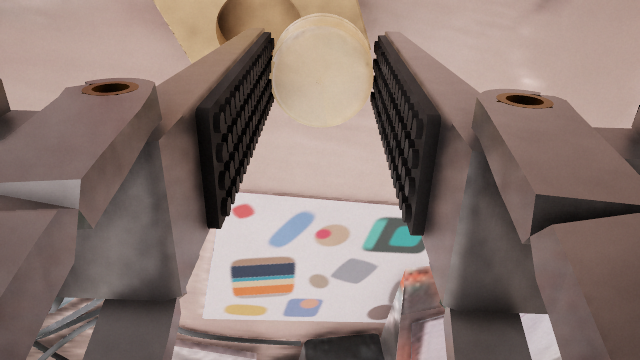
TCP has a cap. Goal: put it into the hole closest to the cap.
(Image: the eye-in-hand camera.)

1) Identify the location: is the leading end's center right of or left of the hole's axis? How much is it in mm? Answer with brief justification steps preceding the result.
Leading end at (322, 64), hole at (260, 31)
Gap along the axis ≈ 29.7 mm
Pushed straight in, it lands at (311, 21)
Its miss has a component of 52.3 px right
Scale that way ≈ 2.81 px/mm
Offset = 52.3 / 2.81 = 18.6 mm
Final answer: right, 18.6 mm
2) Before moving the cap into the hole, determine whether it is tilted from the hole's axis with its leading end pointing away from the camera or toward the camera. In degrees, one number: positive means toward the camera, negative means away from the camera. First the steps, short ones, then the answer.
Leading end at (322, 64)
10 mm back along its center line: (321, 73)
If it were straight, that would be at (326, 81)
The difference has a component of 8.0 px toward the camera
At about 2.98 px/mm, that's 8.0 / 2.98 = 2.7 mm
Its back end leans asin(2.7 / 10) = 16° that way, so its leading end points away from the camera
Final answer: -16
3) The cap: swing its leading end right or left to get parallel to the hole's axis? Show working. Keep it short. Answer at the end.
Leading end at (322, 64)
10 mm back along its center line: (321, 73)
If it were straight, that would be at (326, 81)
The difference has a component of 3.9 px left
At about 3.43 px/mm, that's 3.9 / 3.43 = 1.1 mm
Its back end leans asin(1.1 / 10) = 6° that way, so its leading end points right
Final answer: left
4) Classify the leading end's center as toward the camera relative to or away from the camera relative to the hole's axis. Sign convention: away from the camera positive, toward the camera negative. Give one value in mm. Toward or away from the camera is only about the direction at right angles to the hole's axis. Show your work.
Leading end at (322, 64), hole at (260, 31)
Gap along the axis ≈ 29.7 mm
Pushed straight in, it lands at (311, 21)
Its miss has a component of 3.4 px toward the camera
Scale that way ≈ 2.68 px/mm
Offset = 3.4 / 2.68 = 1.3 mm
Final answer: -1.3
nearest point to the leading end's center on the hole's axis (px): (262, 76)
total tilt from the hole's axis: 17°
